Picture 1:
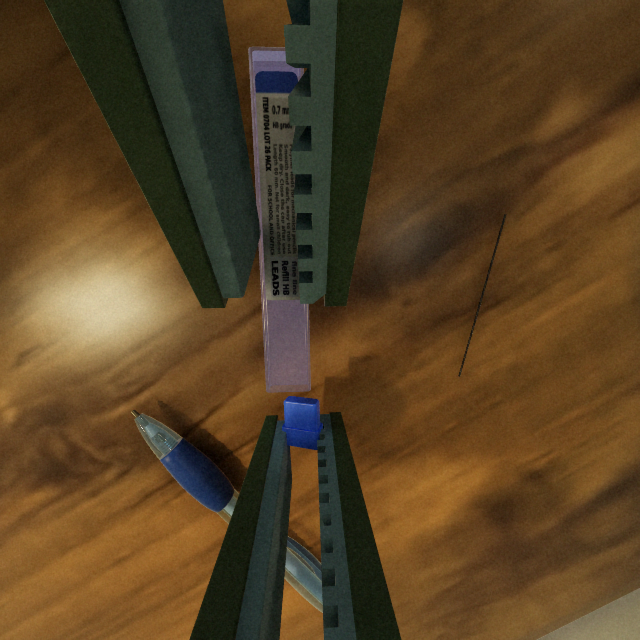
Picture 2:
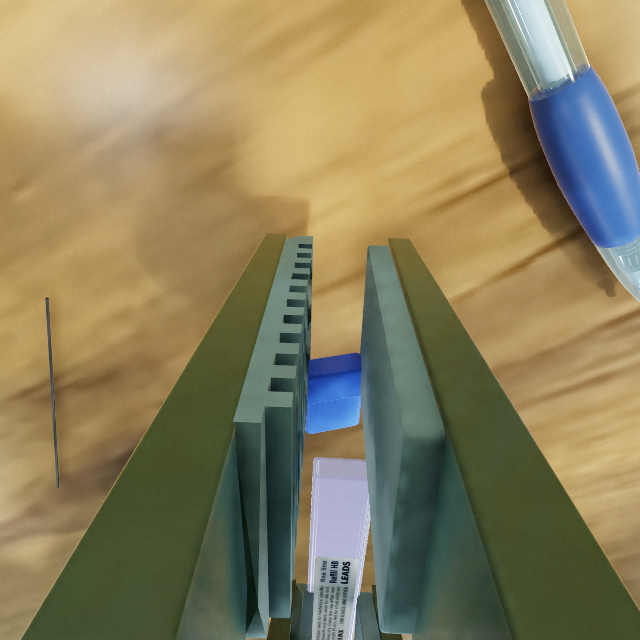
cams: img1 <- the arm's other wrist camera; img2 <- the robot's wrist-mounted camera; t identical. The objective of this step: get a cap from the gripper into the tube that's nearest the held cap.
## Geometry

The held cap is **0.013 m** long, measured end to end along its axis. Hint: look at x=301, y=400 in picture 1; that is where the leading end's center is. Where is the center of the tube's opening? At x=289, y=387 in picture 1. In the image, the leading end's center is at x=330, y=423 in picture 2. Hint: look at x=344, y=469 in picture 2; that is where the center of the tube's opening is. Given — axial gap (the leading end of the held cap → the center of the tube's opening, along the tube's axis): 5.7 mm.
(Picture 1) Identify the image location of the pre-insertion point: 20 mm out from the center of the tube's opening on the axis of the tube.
x=292, y=460
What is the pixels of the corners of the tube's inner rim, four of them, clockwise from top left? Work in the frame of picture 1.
x=270, y=385, x=308, y=383, x=308, y=390, x=268, y=391
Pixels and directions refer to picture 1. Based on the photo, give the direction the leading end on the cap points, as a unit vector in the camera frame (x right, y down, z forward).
[-0.03, -0.99, -0.17]
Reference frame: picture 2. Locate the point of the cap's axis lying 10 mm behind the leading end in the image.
x=333, y=377
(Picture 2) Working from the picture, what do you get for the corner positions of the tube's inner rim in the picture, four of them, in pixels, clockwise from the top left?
x=316, y=459, x=372, y=461, x=373, y=479, x=315, y=476
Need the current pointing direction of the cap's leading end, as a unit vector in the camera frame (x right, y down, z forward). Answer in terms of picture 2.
[-0.03, 0.84, 0.54]
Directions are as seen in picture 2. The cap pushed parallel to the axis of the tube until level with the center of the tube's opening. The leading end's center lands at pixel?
x=329, y=447
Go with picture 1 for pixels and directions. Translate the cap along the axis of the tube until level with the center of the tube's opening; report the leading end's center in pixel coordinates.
x=300, y=379
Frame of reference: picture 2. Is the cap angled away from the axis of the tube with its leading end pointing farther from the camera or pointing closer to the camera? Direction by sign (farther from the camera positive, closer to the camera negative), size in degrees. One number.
-0.5
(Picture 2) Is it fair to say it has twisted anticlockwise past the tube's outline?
Yes
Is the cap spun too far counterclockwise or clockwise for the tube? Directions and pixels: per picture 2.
Counterclockwise
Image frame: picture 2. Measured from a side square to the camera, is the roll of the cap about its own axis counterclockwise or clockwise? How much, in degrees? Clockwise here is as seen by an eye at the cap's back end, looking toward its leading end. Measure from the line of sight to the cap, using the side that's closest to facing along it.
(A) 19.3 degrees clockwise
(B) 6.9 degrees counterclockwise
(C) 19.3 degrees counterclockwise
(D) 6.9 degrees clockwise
C
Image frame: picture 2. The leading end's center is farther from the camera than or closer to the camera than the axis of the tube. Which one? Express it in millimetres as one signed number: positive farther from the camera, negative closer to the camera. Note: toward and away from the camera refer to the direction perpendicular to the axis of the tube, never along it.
+5
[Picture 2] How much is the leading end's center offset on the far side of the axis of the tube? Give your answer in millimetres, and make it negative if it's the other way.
+5
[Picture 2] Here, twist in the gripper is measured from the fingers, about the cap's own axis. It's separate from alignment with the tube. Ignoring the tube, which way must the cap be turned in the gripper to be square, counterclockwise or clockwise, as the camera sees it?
It must be turned clockwise in the gripper.
